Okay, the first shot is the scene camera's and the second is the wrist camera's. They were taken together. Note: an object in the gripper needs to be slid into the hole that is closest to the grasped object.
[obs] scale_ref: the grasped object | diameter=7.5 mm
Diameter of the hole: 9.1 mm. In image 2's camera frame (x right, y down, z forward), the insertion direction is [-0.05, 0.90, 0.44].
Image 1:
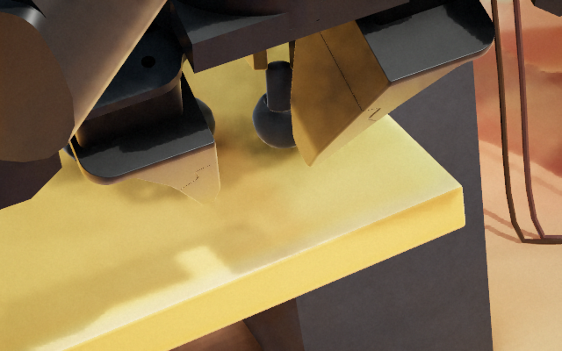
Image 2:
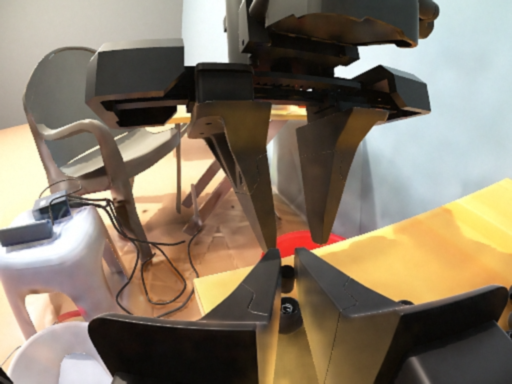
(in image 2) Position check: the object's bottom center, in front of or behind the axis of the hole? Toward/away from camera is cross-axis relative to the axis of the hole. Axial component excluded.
Behind
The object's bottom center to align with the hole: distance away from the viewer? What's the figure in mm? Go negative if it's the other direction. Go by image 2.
-8.6
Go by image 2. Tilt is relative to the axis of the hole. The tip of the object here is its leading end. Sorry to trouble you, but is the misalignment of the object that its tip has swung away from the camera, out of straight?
Yes
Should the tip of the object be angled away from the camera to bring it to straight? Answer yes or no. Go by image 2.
no
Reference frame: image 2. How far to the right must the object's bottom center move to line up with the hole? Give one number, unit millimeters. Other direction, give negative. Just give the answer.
2.4
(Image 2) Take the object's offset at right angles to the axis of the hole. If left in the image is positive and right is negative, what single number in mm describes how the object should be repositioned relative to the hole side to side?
-2.4 mm
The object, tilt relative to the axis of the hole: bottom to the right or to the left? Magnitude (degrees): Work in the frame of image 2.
Right, 2°
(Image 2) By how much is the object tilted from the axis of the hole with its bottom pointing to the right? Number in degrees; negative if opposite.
2
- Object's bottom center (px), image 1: (281, 107)
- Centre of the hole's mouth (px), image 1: (279, 97)
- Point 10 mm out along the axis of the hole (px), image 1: (275, 68)
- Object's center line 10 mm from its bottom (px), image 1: (279, 74)
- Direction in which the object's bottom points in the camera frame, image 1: [0.05, 0.91, 0.42]
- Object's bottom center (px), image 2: (285, 287)
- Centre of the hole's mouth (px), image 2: (287, 305)
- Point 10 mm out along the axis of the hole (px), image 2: (290, 290)
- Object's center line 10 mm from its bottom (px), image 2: (286, 274)
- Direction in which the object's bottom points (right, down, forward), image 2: [0.04, 0.79, 0.61]
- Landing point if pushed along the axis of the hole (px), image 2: (284, 290)
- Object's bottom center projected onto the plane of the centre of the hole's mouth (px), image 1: (282, 114)
